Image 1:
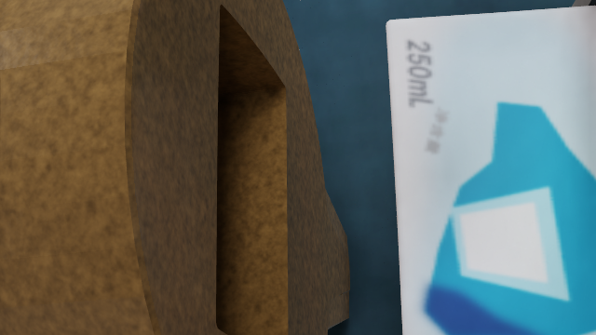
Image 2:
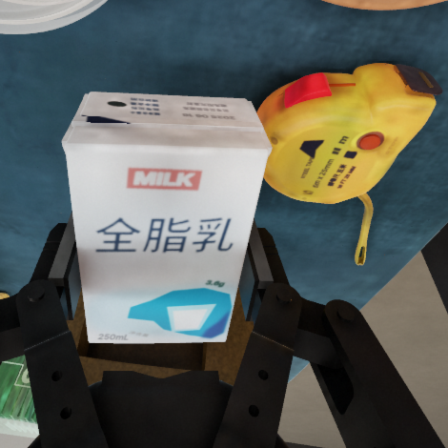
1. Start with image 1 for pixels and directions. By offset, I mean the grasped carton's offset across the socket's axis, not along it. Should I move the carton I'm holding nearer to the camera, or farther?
I should move it farther.
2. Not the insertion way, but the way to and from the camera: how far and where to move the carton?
6 mm farther from the camera
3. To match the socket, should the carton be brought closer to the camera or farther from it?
Farther
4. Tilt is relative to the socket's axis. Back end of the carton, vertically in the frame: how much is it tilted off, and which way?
3°, down
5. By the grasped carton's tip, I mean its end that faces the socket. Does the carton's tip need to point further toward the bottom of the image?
Yes
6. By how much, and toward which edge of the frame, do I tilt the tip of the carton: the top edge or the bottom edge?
3° toward the bottom edge
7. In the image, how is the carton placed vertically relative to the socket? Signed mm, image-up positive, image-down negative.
-5 mm
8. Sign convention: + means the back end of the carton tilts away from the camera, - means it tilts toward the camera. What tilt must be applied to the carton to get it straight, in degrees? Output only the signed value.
-10
